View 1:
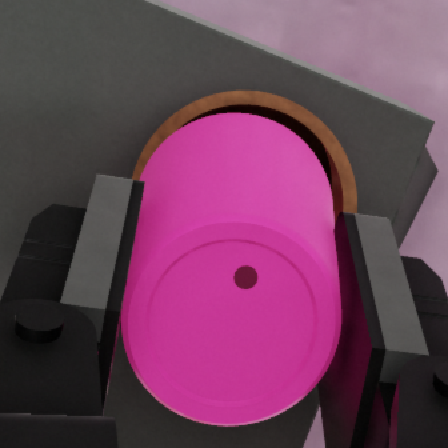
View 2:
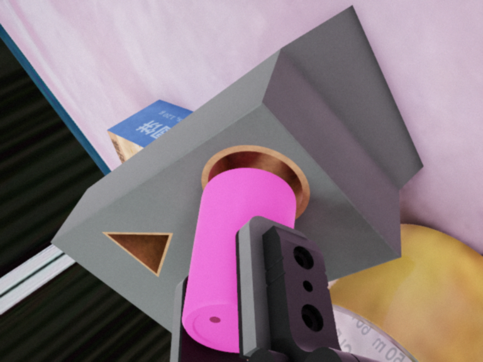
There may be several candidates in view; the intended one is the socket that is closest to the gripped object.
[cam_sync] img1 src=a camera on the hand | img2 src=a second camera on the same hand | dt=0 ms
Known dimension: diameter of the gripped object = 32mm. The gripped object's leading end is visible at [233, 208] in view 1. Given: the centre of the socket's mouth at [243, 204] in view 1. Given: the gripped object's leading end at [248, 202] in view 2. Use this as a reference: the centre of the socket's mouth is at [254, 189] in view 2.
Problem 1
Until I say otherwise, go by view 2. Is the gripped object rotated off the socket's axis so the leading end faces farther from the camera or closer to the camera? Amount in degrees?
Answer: closer, 1°
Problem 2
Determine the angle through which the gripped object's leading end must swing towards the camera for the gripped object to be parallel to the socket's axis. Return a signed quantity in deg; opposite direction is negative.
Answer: -1
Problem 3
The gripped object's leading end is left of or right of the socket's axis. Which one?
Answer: left
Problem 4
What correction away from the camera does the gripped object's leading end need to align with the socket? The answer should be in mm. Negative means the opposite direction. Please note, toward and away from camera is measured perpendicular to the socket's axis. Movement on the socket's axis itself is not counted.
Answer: -1.6
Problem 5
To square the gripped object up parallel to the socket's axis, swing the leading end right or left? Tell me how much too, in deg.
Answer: right, 8°
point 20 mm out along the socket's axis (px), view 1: [245, 227]
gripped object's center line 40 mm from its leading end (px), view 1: [238, 305]
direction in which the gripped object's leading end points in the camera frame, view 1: [-0.08, -0.08, 0.99]
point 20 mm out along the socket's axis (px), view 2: [241, 231]
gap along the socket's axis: 5.2 mm
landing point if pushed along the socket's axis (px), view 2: [251, 192]
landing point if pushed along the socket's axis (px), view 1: [233, 202]
